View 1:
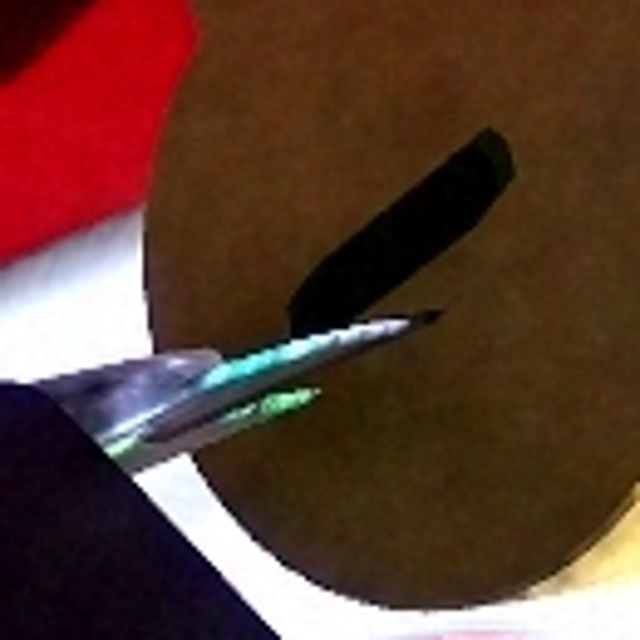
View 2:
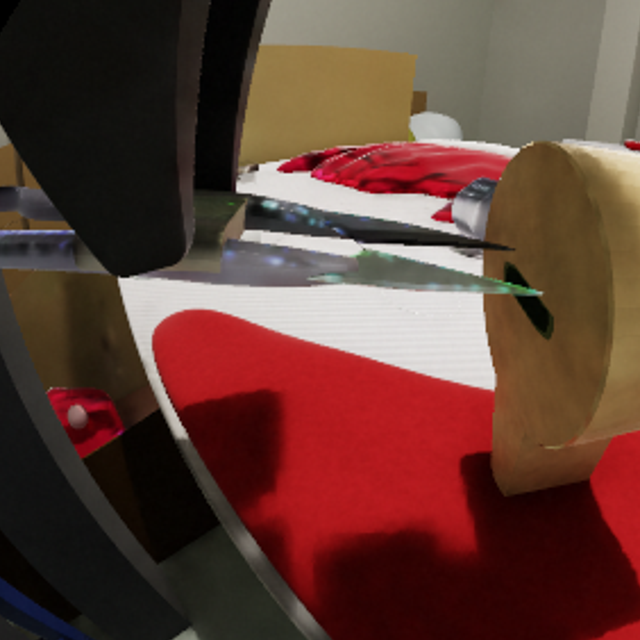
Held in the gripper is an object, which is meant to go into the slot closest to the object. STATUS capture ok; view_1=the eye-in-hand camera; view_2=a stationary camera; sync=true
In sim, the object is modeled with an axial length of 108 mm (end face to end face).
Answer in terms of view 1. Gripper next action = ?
Tilt the object's tail end 11.2 deg up in the image and 4.7 deg away from the camera, pivoting on its leading end. Move the object 8 mm up in the image. Then slide it straight in.
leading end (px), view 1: (391, 347)
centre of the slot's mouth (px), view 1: (395, 244)
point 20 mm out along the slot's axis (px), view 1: (220, 232)
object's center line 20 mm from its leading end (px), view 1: (233, 401)
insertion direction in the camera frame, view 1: [0.69, 0.03, 0.72]
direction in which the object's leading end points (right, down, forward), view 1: [0.62, -0.17, 0.76]
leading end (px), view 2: (534, 271)
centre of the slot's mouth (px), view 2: (525, 296)
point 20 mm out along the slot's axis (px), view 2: (417, 302)
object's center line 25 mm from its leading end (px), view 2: (388, 249)
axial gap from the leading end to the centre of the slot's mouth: 1 mm
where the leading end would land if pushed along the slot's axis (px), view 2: (539, 271)
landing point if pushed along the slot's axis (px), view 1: (398, 347)
